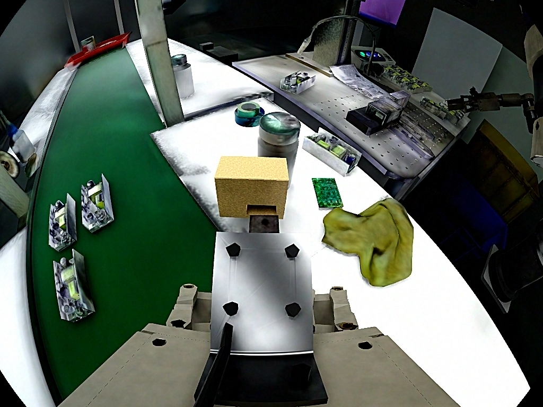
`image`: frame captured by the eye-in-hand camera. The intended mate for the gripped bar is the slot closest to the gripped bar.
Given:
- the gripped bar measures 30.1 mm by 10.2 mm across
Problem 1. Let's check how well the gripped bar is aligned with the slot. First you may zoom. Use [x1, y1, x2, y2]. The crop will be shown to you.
[220, 160, 320, 260]
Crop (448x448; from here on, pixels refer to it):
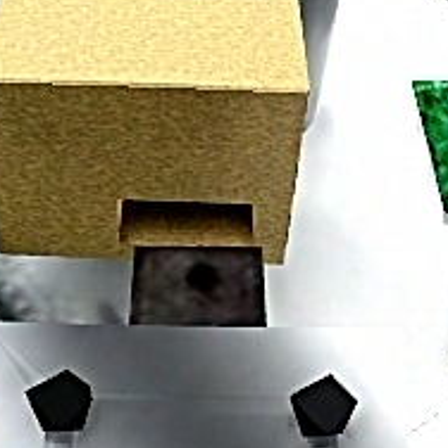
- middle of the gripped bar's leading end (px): (198, 261)
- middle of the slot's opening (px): (187, 223)
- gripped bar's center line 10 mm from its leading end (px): (198, 292)
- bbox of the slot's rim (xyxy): [117, 199, 258, 247]
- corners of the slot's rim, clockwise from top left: (117, 199), (258, 204), (253, 247), (118, 242)
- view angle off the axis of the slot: 45°
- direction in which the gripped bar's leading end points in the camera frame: [-0.02, -0.68, 0.73]
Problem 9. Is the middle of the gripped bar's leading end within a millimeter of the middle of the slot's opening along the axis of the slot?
no
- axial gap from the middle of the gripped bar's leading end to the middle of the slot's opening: 21 mm
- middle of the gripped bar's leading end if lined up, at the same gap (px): (185, 283)
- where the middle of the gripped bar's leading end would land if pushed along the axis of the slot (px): (199, 201)
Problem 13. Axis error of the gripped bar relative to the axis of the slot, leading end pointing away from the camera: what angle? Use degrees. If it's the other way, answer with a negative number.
0
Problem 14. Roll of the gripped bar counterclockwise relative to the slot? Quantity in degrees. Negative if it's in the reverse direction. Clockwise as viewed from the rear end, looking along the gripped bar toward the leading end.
2
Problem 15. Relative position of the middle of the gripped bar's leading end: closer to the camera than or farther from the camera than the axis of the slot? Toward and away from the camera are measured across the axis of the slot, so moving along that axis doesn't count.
closer
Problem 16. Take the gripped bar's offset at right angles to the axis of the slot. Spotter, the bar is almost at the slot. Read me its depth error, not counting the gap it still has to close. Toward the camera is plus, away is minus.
+8 mm
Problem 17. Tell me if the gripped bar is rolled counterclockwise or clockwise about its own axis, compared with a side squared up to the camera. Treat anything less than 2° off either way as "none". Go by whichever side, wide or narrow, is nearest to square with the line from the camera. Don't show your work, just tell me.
none
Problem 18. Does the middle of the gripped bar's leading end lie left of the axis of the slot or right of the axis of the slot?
right
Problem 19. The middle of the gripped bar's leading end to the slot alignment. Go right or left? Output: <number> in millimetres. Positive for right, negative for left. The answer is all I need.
-3
